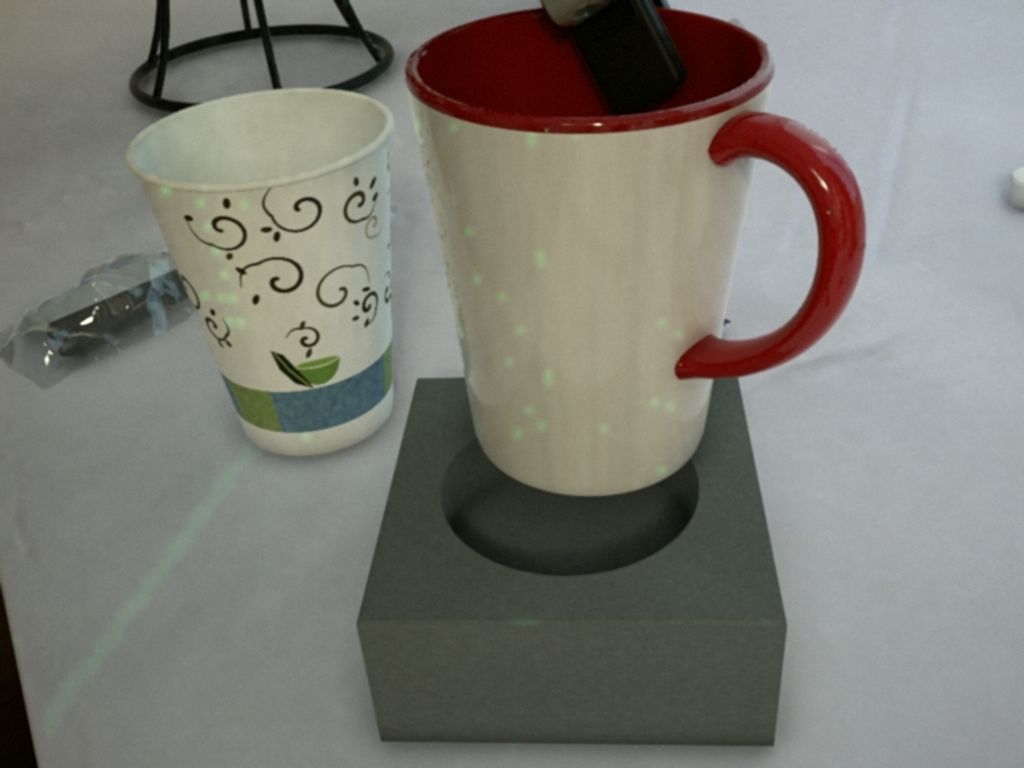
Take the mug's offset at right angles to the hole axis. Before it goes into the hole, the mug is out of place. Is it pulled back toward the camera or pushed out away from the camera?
Pushed out

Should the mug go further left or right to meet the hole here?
left

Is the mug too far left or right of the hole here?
right

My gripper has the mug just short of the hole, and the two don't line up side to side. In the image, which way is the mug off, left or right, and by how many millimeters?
Right, 6 mm
